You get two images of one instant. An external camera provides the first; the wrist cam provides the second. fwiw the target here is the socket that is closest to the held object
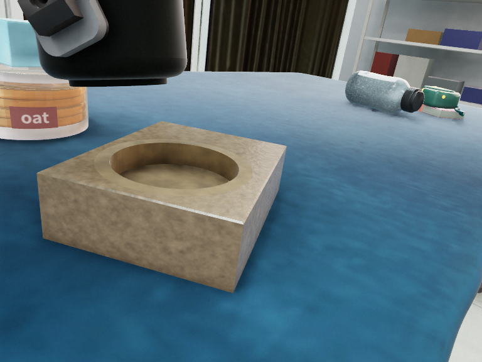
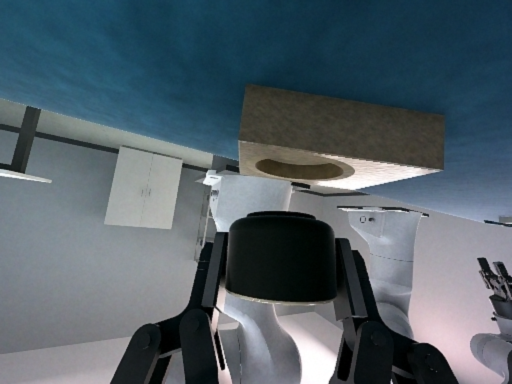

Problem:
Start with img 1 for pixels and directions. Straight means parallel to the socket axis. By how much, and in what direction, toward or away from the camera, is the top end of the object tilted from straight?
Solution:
7.5° away from the camera

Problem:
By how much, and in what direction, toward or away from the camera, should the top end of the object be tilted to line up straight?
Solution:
7.5° toward the camera
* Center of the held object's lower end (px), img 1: (120,84)
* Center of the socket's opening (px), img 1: (176,162)
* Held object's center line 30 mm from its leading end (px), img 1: (111,8)
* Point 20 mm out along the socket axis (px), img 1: (179,122)
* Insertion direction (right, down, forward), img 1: [-0.13, 0.91, 0.38]
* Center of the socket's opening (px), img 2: (297,170)
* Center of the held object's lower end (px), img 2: (280,217)
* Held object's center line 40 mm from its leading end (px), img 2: (279,291)
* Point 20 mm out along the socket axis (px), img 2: (294,197)
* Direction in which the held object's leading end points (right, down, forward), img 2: [0.05, -0.96, 0.27]
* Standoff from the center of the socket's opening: 34.8 mm
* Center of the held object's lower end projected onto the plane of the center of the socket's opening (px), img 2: (286,159)
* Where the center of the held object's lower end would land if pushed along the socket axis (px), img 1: (120,160)

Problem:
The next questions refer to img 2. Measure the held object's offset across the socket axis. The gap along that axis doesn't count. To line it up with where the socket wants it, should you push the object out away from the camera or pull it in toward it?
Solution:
Push out

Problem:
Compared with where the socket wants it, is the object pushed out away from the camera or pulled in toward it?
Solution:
Pulled in
